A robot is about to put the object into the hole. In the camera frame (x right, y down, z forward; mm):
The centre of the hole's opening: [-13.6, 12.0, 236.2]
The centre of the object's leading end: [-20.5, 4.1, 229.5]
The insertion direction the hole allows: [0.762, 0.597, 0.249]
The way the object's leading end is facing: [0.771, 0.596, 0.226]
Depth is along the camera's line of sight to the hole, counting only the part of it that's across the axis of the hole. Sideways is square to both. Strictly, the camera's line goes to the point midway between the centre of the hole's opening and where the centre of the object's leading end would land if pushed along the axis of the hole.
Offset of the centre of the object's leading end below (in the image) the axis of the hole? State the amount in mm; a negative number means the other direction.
-1.7
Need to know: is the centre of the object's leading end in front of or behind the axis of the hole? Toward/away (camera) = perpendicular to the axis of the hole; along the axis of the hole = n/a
in front
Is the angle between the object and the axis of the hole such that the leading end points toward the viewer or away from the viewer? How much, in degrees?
1° toward
